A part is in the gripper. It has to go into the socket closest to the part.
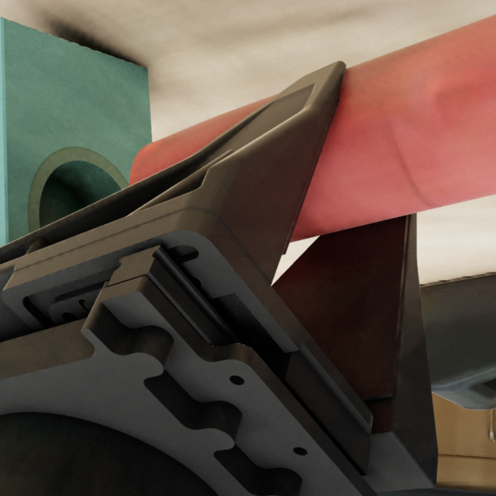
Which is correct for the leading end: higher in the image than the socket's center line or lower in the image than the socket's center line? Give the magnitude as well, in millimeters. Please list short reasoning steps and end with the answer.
Leading end at (169, 205), socket at (89, 226)
Gap along the axis ≈ 34.2 mm
Pushed straight in, it lands at (93, 224)
Its miss has a component of 1.6 px up in the image
Scale that way ≈ 3.04 px/mm
Offset = 1.6 / 3.04 = 0.5 mm
So: 0.5 mm higher

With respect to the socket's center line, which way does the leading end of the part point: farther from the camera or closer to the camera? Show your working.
If it were straight, the part would be seen about 50° from end-on
It's seen about 53° from end-on
Its back end leans 53 - 50 = 3° farther from the camera, so its leading end points closer to the camera
So: Closer

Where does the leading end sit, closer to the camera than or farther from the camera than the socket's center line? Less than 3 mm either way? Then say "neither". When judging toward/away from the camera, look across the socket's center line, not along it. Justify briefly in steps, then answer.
Leading end at (169, 205), socket at (89, 226)
Gap along the axis ≈ 34.2 mm
Pushed straight in, it lands at (93, 224)
Its miss has a component of 3.8 px farther from the camera
Scale that way ≈ 2.21 px/mm
Offset = 3.8 / 2.21 = 1.7 mm
So: neither

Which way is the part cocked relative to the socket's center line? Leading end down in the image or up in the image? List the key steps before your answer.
Leading end at (169, 205)
50 mm back along its center line: (314, 161)
If it were straight, that would be at (312, 169)
The difference has a component of 7.4 px up in the image
At about 3.83 px/mm, that's 7.4 / 3.83 = 1.9 mm
Its back end leans asin(1.9 / 50) = 2° that way, so its leading end points down in the image
So: Down
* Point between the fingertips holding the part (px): (360, 131)
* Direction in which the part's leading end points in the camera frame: [-0.77, 0.22, 0.60]
